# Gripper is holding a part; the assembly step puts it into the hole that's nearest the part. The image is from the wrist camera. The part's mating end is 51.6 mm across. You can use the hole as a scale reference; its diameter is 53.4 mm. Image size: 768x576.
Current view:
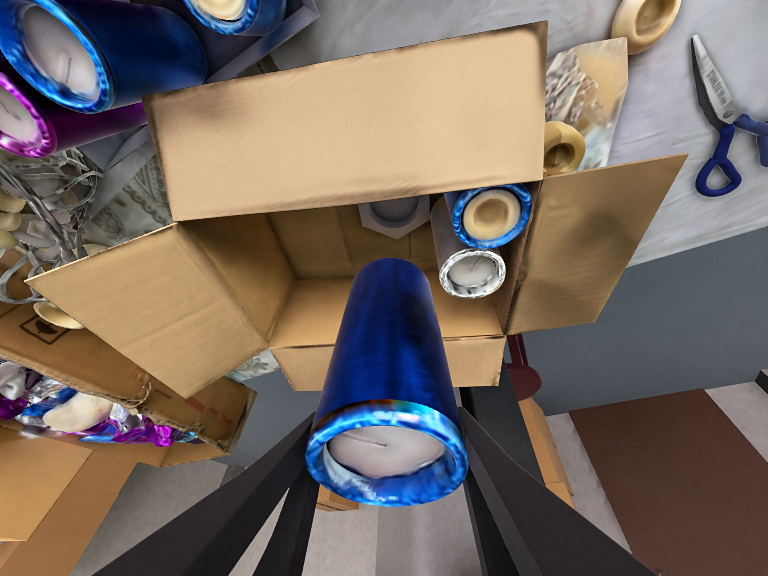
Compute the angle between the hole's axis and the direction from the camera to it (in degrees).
25
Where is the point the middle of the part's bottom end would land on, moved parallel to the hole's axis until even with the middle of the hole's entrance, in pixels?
(393, 204)
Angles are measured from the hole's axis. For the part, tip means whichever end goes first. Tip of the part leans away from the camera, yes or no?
Yes
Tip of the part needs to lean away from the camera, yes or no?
No
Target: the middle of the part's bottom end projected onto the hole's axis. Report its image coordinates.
(390, 293)
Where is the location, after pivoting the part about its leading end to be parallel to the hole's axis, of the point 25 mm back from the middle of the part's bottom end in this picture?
(389, 321)
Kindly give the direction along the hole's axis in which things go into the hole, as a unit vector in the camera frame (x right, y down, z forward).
[0.04, -0.68, 0.74]
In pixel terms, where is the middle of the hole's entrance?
(393, 204)
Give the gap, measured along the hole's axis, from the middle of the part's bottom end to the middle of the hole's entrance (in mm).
129.9
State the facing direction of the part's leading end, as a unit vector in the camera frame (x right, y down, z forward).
[0.03, -0.49, 0.87]
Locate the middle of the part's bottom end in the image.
(390, 292)
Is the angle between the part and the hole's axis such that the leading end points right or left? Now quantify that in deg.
0 degrees
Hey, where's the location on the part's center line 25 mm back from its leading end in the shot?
(390, 314)
